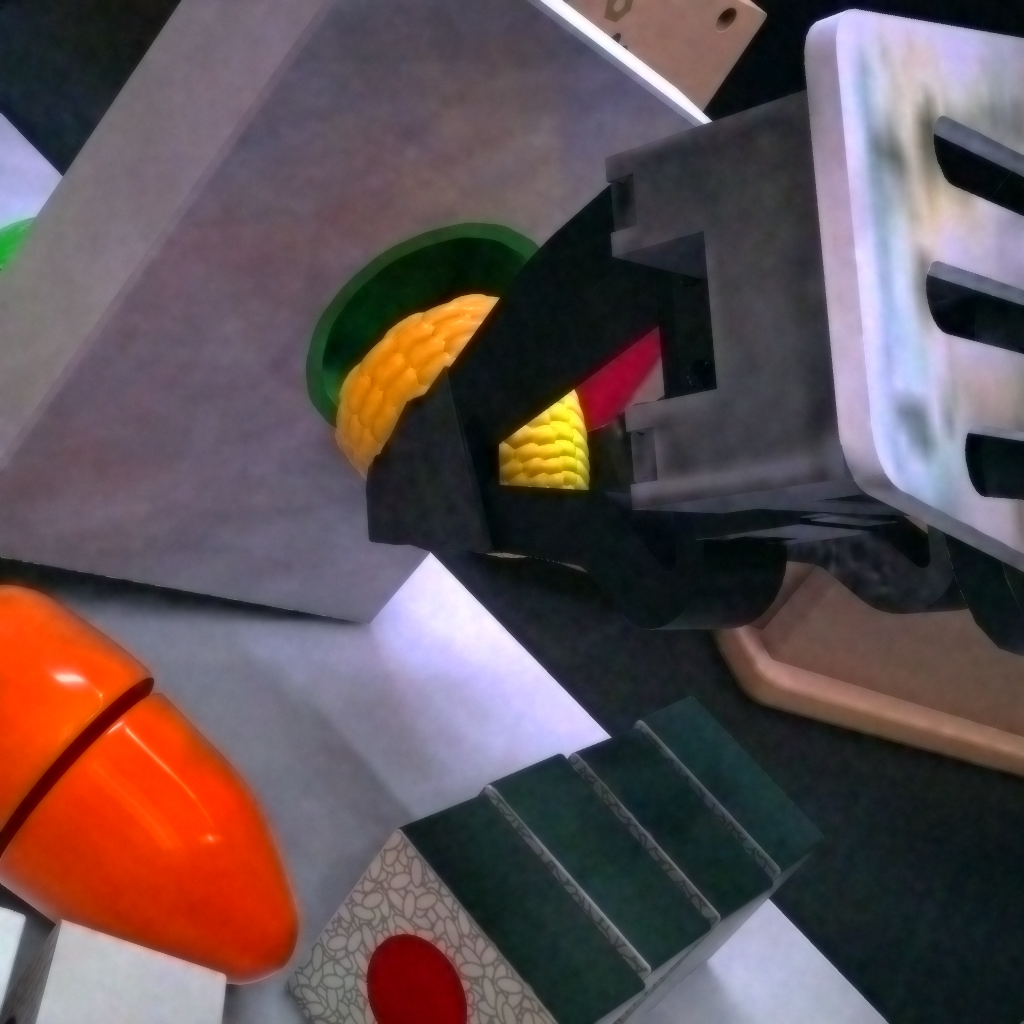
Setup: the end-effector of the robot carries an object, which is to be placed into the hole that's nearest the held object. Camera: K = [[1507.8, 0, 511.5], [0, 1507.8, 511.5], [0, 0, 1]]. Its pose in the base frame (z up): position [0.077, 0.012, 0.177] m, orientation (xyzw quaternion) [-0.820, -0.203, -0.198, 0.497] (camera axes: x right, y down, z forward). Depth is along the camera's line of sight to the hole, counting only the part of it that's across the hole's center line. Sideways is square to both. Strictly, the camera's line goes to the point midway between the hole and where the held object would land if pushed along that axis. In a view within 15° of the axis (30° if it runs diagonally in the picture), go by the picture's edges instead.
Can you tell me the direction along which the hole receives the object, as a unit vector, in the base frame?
[-0.71, 0.70, 0.00]

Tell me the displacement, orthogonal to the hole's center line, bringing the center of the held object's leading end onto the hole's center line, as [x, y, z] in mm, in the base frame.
[-0.5, -0.5, 5.4]

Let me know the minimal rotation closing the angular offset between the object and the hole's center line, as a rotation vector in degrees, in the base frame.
[0, 0, -1]

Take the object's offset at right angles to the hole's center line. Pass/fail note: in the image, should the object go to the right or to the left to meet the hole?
To the right

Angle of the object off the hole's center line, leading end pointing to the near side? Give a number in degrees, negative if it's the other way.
+0.9

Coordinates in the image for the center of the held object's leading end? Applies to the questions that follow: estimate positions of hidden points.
x=439, y=385

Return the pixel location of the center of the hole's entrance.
x=432, y=334

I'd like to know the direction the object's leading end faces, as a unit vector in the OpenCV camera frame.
[-0.51, -0.68, 0.53]

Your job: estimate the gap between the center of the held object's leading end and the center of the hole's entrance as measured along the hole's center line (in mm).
7 mm

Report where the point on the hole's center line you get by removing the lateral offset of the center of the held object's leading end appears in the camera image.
x=452, y=360

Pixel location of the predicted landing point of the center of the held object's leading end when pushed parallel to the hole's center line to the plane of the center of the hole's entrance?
x=419, y=359

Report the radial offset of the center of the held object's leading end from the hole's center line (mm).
5 mm
